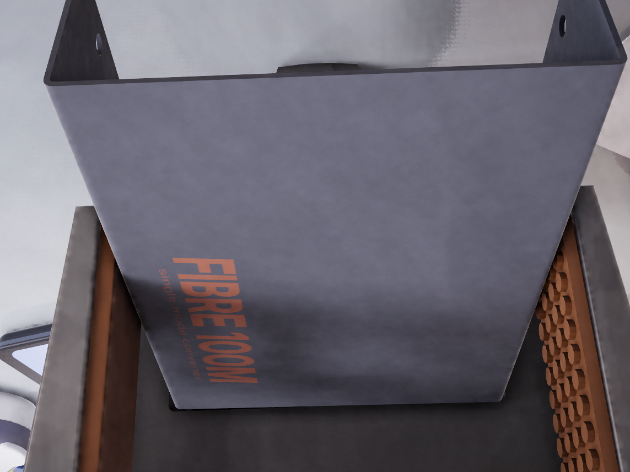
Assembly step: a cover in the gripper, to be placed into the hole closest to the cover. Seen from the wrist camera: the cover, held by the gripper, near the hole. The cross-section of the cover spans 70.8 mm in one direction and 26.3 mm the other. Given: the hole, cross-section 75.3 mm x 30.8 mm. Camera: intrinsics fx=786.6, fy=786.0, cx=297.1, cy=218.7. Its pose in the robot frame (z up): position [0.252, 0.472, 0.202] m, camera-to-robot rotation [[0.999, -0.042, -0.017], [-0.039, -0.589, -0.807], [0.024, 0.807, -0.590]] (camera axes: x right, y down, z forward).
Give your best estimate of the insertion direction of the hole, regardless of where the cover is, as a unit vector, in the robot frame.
[-0.01, -1.00, 0.00]
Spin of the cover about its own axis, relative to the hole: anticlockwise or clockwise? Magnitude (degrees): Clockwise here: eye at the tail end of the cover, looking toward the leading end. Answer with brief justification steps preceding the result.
Across its leading end, its midline runs from [179, 355] to [493, 346]
Matched to the hole, that would run from [179, 357] to [493, 344]
So it's rolled about 1° clockwise
So: Clockwise, 1°
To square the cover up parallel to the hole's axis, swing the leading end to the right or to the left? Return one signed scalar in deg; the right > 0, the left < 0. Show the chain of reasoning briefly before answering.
Leading end at [335, 350]
50 mm back along its center line: [332, 215]
If it were straight, that would be at [337, 220]
The difference has a component of 4.4 px to the left
At about 5.74 px/mm, that's 4.4 / 5.74 = 0.8 mm
Its tail end leans asin(0.8 / 50) = 1° that way, so its leading end points to the right
So: -1
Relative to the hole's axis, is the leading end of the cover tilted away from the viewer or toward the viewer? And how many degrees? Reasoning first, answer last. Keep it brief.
Leading end at [335, 350]
50 mm back along its center line: [332, 215]
If it were straight, that would be at [337, 220]
The difference has a component of 5.6 px away from the viewer
At about 4.62 px/mm, that's 5.6 / 4.62 = 1.2 mm
Its tail end leans asin(1.2 / 50) = 1° that way, so its leading end points toward the viewer
So: Toward, 1°
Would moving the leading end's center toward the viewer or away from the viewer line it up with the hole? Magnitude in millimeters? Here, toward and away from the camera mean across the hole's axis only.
Away, 4.5 mm
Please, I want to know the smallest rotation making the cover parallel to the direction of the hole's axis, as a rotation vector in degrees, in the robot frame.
[1, 0, -1]
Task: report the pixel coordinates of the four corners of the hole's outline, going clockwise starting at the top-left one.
[177, 292], [483, 281], [506, 399], [167, 411]
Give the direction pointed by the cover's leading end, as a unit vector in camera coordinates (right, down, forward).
[0.05, 0.61, 0.79]
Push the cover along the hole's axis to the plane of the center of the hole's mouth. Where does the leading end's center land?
[335, 360]
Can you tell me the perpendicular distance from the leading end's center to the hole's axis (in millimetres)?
4.5 mm
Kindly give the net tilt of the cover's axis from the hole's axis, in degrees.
2°
